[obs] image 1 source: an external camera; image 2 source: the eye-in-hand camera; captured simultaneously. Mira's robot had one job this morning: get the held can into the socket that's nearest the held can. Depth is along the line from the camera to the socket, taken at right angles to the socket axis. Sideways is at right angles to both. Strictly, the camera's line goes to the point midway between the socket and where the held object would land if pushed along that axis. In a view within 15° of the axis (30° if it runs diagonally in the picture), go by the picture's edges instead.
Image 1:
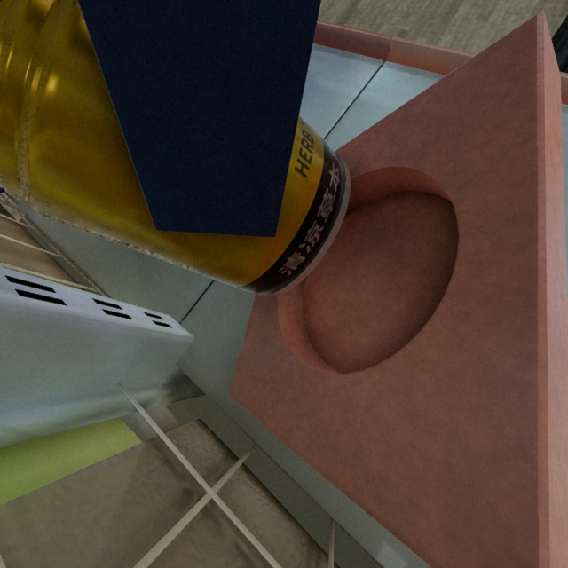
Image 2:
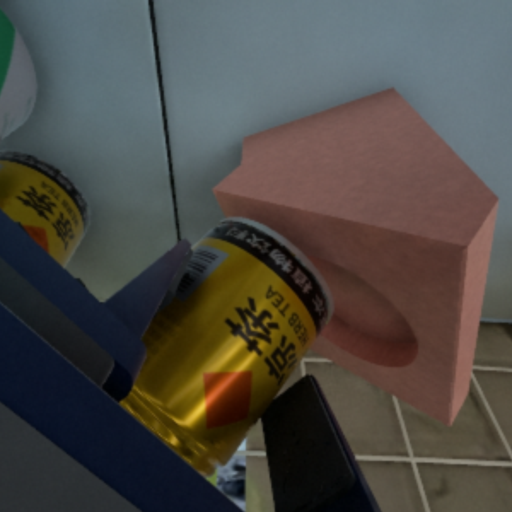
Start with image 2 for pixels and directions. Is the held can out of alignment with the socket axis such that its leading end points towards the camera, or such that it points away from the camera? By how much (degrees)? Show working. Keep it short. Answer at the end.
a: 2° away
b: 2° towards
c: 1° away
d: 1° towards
If it were straight, the held can would be seen about 67° from end-on
It's seen about 65° from end-on
Its tail end leans 67 - 65 = 2° towards the camera, so its leading end points away from the camera
Answer: a
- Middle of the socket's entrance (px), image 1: [339, 264]
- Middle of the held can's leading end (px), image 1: [287, 225]
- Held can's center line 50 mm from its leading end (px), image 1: [168, 151]
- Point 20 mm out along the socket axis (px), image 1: [292, 239]
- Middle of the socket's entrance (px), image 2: [339, 313]
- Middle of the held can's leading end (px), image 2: [270, 274]
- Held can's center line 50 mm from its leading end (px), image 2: [194, 361]
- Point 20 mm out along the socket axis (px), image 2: [313, 348]
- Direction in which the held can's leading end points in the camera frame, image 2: [0.62, -0.68, 0.39]
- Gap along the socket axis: 6.5 mm
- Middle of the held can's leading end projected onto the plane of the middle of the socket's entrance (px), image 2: [279, 265]
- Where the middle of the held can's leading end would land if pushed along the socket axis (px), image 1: [299, 231]

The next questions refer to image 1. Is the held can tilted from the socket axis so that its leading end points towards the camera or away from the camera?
Away
